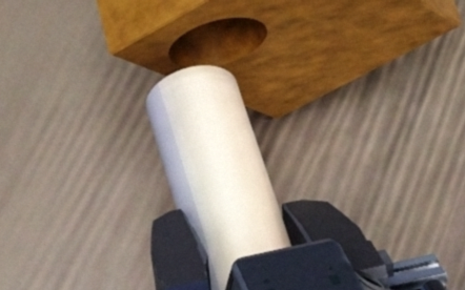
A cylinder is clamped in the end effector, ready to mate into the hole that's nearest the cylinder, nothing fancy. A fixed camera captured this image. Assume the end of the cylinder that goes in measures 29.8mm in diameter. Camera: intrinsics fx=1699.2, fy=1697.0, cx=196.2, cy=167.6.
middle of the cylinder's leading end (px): [190, 93]
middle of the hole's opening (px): [218, 43]
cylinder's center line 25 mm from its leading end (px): [211, 158]
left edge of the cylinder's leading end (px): [145, 107]
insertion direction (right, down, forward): [-0.23, -0.90, 0.37]
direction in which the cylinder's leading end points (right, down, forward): [-0.25, -0.82, 0.52]
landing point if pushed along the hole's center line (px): [181, 57]
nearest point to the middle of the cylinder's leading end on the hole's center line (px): [227, 79]

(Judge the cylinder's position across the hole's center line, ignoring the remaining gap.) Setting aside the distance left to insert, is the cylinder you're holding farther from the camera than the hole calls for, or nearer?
Farther

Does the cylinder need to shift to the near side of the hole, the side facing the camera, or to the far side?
near

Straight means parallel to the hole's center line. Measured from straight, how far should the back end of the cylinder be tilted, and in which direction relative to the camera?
9°, away from the camera

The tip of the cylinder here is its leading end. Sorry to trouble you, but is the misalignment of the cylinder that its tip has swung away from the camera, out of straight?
Yes

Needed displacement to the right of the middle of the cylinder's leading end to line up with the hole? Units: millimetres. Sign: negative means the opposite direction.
12

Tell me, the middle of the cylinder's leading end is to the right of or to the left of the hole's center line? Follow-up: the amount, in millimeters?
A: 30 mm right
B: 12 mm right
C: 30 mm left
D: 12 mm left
D

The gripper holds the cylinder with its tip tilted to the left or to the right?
The tip is tilted to the left.

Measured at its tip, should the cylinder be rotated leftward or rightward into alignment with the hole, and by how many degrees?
Rightward, 2°
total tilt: 10°
